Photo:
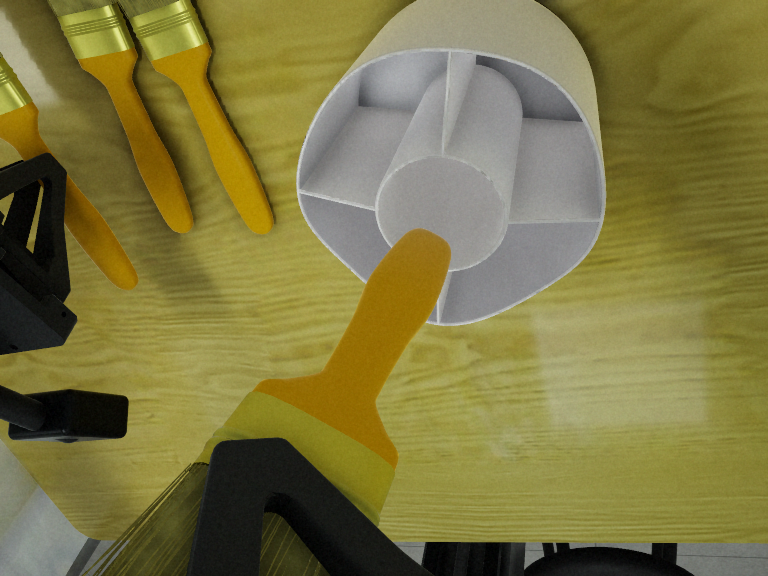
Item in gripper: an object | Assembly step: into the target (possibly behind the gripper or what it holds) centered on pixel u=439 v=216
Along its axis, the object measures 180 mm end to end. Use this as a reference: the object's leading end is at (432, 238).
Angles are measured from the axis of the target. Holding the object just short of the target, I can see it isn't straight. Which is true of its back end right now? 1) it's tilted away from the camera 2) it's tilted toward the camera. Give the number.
2

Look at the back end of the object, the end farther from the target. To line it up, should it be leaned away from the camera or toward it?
Away

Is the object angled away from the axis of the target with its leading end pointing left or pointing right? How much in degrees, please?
5.5° right

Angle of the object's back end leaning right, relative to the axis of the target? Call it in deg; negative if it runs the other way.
-5.5

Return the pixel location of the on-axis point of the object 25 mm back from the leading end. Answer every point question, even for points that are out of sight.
(416, 266)

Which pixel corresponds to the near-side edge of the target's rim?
(456, 161)

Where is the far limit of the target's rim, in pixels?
(424, 266)

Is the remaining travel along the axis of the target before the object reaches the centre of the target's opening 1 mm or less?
No

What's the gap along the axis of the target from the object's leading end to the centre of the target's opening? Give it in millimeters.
16 mm

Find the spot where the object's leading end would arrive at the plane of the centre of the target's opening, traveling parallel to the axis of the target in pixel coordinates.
(439, 216)

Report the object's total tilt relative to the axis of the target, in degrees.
9.2
